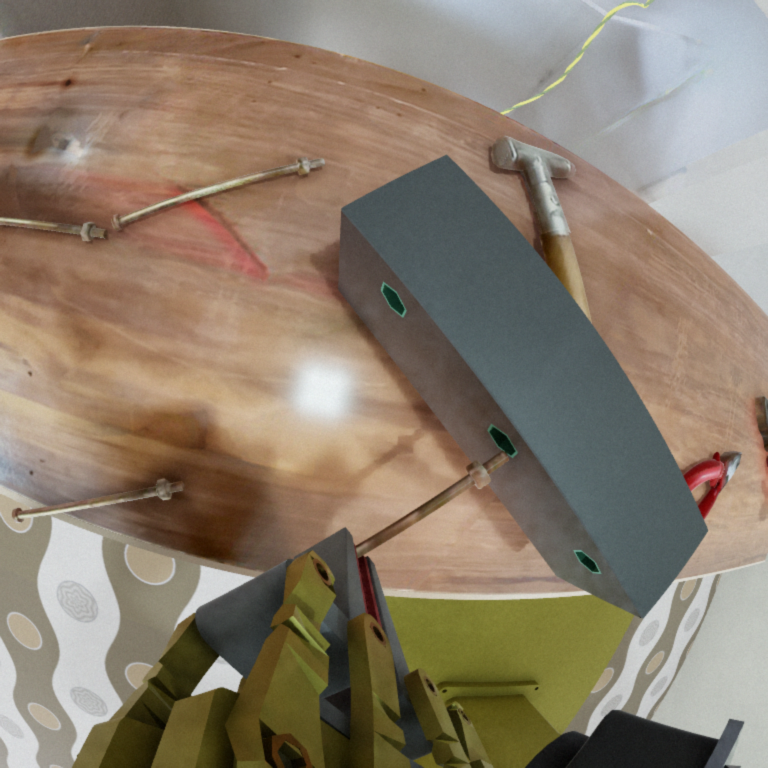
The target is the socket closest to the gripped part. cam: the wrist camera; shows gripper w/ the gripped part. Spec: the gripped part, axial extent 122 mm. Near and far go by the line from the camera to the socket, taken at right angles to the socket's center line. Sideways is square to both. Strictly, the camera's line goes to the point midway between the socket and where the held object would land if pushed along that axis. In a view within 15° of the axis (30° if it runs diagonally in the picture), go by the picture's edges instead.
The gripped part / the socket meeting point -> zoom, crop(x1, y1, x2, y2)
crop(390, 370, 560, 540)
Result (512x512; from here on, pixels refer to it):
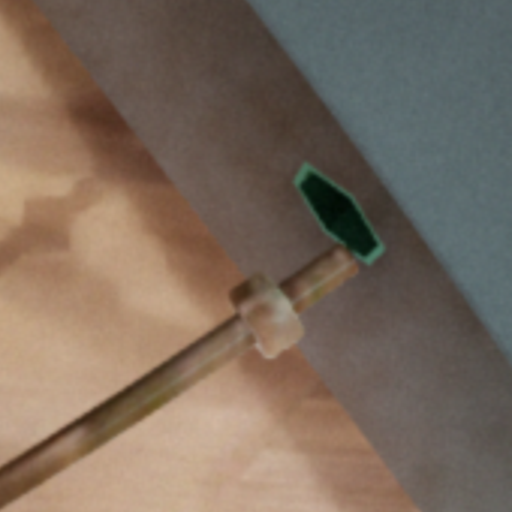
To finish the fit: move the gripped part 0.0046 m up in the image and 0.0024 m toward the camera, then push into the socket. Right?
No. Swing the gripped part's back end 6° down in the image and 6° toward the camera, pivoting on its leading end. Then make that move, and guide it straight in.
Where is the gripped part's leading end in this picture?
[347, 256]
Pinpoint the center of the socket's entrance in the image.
[337, 214]
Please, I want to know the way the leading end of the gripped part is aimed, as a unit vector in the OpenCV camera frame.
[0.84, -0.54, 0.07]
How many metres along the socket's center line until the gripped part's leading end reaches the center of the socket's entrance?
0.0018 m
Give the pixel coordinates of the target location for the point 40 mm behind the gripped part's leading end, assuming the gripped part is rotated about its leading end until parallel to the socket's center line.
[93, 475]
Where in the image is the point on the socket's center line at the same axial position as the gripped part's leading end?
[327, 224]
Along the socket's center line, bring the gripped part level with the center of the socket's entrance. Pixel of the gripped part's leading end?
[358, 247]
